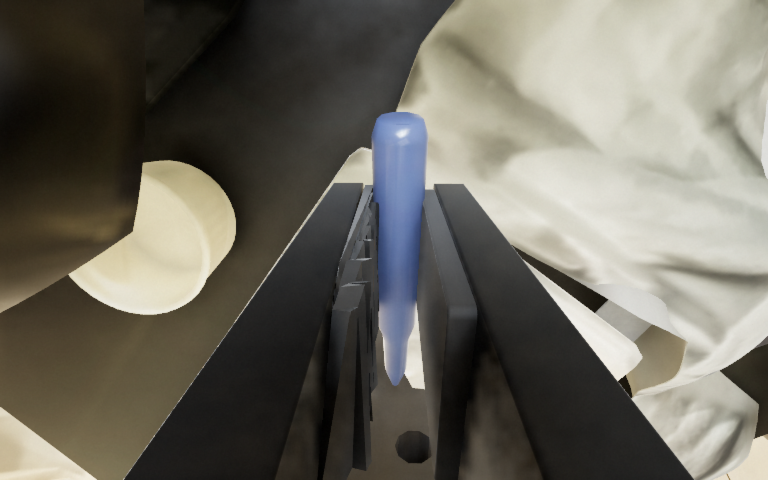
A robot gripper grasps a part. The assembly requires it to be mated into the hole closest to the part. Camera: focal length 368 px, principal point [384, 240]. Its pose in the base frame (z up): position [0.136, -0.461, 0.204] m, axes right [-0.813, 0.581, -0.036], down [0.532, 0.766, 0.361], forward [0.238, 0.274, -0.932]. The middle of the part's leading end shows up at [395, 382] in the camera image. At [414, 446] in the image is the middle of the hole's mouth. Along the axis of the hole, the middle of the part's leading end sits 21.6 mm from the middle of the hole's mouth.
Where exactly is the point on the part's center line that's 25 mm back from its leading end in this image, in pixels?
[396, 325]
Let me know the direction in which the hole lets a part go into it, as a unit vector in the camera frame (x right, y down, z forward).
[0.01, 0.93, 0.36]
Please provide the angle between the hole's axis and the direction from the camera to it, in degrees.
40
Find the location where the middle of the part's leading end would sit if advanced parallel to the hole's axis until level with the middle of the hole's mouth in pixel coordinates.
[395, 437]
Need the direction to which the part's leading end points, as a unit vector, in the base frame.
[0.56, 0.78, -0.26]
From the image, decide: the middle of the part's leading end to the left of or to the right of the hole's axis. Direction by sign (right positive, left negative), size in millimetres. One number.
-6.0
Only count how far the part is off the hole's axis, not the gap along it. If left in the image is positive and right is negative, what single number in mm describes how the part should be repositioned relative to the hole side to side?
-6.0 mm
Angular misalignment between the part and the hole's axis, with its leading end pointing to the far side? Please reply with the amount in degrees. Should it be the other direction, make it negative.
15
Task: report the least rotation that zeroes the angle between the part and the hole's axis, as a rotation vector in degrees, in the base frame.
[12, -9, 1]
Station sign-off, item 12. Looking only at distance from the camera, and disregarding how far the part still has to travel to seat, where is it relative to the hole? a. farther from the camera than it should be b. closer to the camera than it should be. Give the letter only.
a
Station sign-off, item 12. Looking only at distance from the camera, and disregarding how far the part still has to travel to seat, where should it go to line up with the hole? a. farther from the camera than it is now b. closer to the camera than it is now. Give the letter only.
b
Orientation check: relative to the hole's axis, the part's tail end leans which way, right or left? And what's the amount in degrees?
1 degree right
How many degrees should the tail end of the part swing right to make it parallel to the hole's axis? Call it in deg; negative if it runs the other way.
-1
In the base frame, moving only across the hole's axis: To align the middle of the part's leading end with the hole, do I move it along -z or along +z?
+z
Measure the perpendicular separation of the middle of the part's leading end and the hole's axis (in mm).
6.7
